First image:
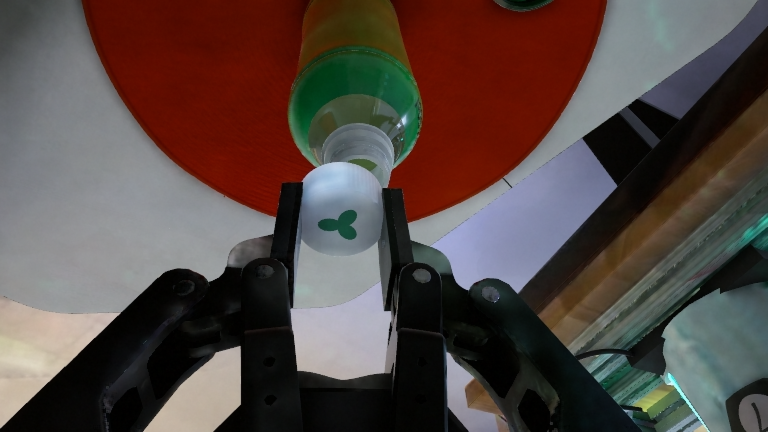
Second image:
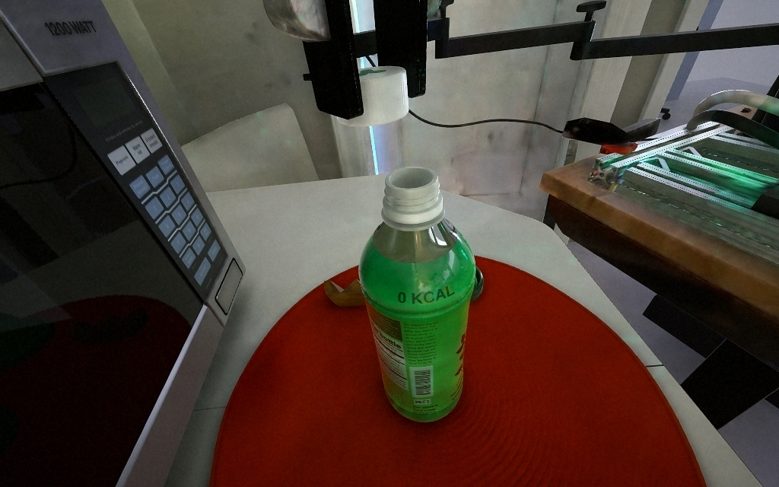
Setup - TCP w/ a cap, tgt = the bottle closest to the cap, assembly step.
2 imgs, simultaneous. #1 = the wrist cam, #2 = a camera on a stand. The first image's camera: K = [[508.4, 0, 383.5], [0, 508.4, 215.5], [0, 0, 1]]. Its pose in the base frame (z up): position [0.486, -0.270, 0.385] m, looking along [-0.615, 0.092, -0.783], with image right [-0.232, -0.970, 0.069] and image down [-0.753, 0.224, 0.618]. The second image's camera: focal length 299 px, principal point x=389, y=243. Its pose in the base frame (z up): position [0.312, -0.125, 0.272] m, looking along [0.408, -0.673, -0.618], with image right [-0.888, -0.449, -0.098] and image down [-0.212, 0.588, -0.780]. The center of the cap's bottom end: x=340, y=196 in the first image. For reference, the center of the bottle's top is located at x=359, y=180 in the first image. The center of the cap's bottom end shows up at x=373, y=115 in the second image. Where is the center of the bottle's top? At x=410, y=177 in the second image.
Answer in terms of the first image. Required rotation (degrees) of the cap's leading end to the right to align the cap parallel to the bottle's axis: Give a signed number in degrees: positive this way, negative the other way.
0
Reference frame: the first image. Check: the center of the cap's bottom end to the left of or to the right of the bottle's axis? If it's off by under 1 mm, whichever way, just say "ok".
Left
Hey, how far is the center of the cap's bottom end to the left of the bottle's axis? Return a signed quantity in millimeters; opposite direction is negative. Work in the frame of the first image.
+7.5
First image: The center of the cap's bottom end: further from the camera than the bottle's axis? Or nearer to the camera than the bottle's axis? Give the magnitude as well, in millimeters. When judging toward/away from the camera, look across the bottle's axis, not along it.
Nearer, 12.5 mm
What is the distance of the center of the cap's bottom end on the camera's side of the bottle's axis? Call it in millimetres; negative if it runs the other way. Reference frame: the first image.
+12.5
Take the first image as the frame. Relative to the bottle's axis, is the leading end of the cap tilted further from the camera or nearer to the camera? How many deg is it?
0 degrees
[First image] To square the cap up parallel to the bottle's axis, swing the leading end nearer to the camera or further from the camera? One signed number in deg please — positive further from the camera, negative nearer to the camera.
0
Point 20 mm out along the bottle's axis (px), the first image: x=361, y=209
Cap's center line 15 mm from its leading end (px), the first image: x=340, y=222
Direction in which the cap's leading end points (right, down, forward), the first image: [-0.07, -0.61, 0.79]
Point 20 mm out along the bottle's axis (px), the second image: x=408, y=135
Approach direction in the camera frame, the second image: [0.10, 0.78, 0.62]
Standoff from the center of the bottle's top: 28.7 mm
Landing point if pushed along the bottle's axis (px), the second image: x=380, y=177
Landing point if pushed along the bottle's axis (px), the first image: x=340, y=154
